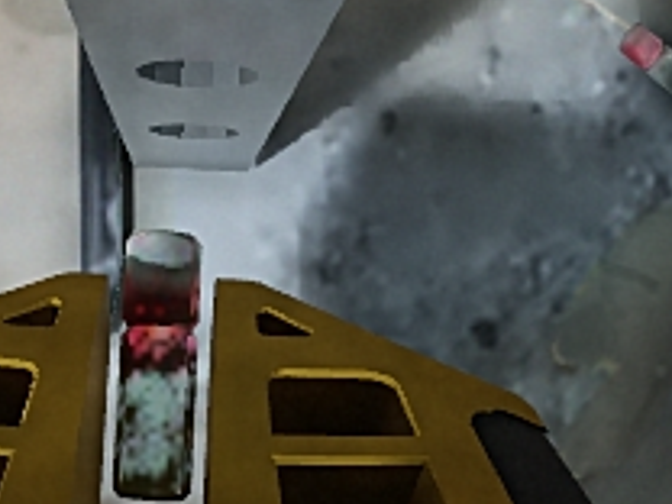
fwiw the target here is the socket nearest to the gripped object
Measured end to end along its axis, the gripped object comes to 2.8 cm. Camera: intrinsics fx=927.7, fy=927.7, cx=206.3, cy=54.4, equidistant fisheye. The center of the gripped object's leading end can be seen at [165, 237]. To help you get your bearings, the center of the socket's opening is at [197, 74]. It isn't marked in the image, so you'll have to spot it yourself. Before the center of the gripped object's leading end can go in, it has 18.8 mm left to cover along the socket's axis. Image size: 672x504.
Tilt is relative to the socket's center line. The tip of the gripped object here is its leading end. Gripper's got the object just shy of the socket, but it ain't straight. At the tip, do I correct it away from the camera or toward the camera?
Toward
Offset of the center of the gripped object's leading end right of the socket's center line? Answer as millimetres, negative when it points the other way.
-3
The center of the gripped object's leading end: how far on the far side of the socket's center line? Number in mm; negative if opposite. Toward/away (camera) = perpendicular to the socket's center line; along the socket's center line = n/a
-2
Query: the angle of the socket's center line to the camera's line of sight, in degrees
77 degrees
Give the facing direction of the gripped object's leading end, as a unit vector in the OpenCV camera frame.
[0.04, -0.91, 0.41]
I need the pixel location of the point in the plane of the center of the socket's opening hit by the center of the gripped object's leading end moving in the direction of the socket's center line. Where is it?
[173, 68]
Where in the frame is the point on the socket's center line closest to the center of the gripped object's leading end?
[189, 239]
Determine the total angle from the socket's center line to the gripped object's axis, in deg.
10 degrees
